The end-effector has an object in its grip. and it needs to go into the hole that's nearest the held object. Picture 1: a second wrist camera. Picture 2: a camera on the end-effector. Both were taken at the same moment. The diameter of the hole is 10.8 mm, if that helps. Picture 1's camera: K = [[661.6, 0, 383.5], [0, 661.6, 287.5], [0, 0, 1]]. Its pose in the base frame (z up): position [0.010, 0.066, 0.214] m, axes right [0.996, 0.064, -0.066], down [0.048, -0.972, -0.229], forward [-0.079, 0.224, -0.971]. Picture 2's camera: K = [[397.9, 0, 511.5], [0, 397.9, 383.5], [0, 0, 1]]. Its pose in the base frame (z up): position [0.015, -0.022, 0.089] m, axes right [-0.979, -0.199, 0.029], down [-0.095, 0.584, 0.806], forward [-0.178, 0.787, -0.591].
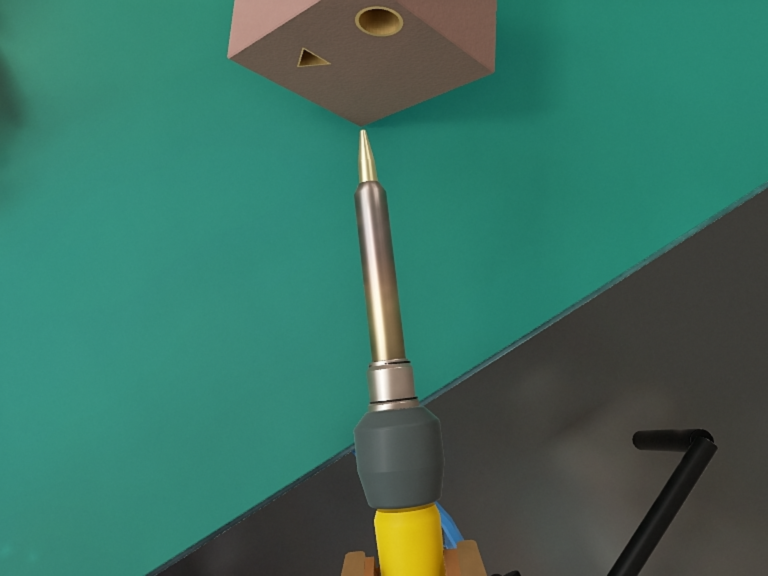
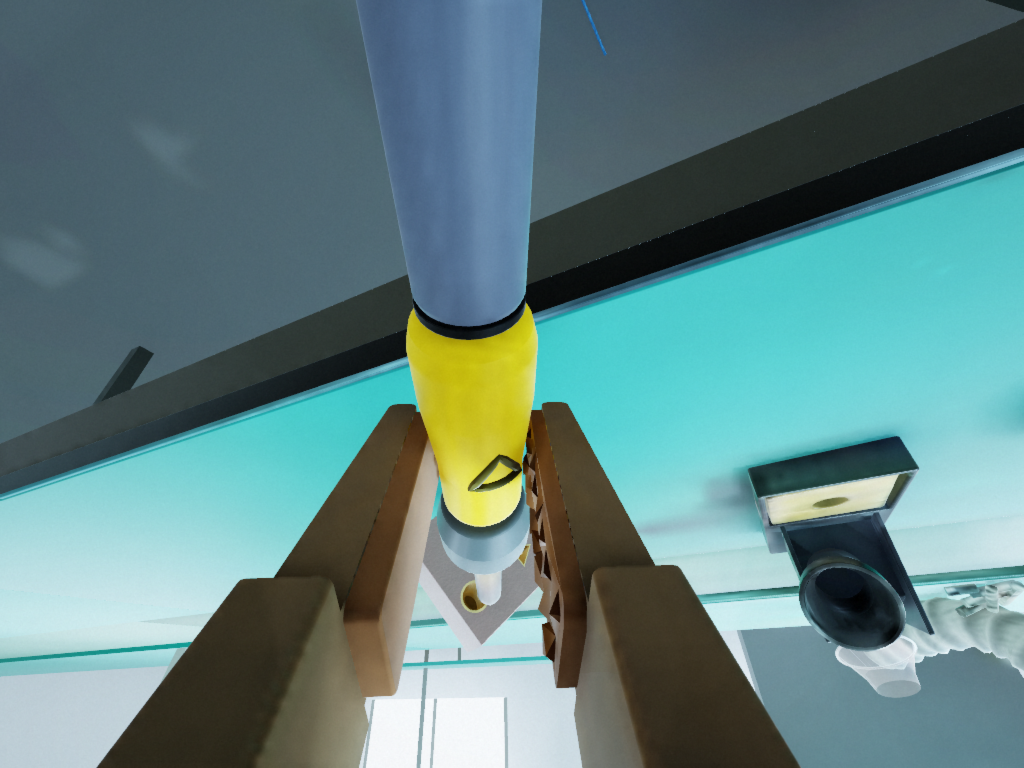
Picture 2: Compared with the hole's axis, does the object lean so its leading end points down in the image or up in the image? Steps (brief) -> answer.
Leading end at (490, 603)
50 mm back along its center line: (487, 558)
If it were straight, that would be at (520, 574)
The difference has a component of 15.8 px up in the image
At about 4.11 px/mm, that's 15.8 / 4.11 = 3.8 mm
Its back end leans asin(3.8 / 50) = 4° that way, so its leading end points down in the image
Final answer: Down

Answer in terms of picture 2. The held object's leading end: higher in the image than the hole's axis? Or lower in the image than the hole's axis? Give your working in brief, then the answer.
Leading end at (490, 603), hole at (475, 596)
Gap along the axis ≈ 34.7 mm
Pushed straight in, it lands at (477, 615)
Its miss has a component of 19.4 px down in the image
Scale that way ≈ 2.63 px/mm
Offset = 19.4 / 2.63 = 7.4 mm
Final answer: Lower

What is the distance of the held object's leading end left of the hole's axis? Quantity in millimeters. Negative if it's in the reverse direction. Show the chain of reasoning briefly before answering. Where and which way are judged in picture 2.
Leading end at (490, 603), hole at (475, 596)
Gap along the axis ≈ 34.7 mm
Pushed straight in, it lands at (477, 615)
Its miss has a component of 3.1 px right
Scale that way ≈ 2.3 px/mm
Offset = 3.1 / 2.3 = 1.3 mm
Final answer: -1.3
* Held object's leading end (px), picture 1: (362, 129)
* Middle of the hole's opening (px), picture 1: (379, 21)
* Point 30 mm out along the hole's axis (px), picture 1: (371, 126)
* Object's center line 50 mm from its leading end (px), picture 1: (386, 335)
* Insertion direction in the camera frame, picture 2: [-0.20, 0.58, 0.79]
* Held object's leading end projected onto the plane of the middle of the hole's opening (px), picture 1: (372, 3)

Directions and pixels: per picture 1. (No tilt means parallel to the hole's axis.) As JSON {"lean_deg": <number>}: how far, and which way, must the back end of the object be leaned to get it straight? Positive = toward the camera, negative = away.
{"lean_deg": 3}

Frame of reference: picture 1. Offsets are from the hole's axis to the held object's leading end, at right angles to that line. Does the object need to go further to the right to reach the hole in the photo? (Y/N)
Y
